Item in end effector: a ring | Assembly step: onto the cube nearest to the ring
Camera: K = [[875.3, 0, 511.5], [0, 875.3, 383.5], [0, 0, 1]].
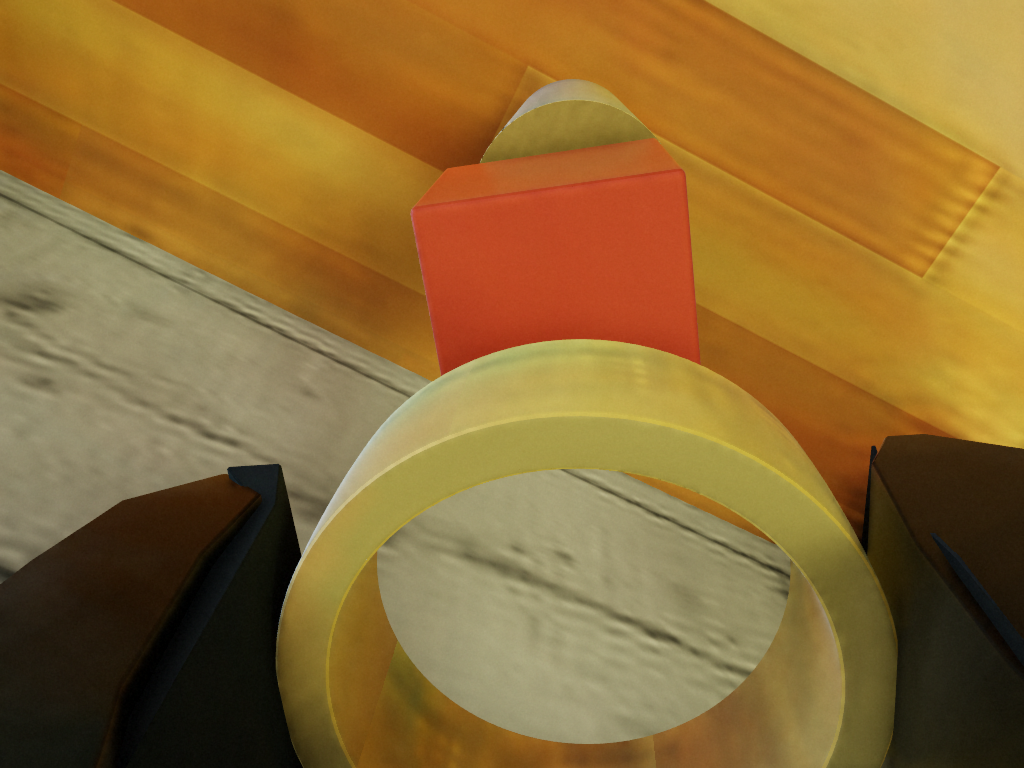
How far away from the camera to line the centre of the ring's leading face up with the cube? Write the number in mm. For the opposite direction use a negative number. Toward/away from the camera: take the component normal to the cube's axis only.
-12.2
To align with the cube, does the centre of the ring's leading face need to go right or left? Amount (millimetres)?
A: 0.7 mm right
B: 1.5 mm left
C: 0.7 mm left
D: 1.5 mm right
B
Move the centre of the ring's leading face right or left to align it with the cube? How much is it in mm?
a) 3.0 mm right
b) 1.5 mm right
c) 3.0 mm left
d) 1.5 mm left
d
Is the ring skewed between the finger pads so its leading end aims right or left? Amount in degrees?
0°
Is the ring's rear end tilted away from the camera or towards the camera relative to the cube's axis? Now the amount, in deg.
1° towards
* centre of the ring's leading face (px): x=579, y=577
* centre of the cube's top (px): x=562, y=322
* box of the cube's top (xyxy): [406, 167, 707, 456]
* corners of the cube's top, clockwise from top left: x=406, y=206, x=687, y=167, x=707, y=429, x=453, y=456
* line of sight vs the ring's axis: 32°
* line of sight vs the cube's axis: 17°
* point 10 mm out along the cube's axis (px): x=562, y=351
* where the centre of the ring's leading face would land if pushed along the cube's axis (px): x=576, y=424
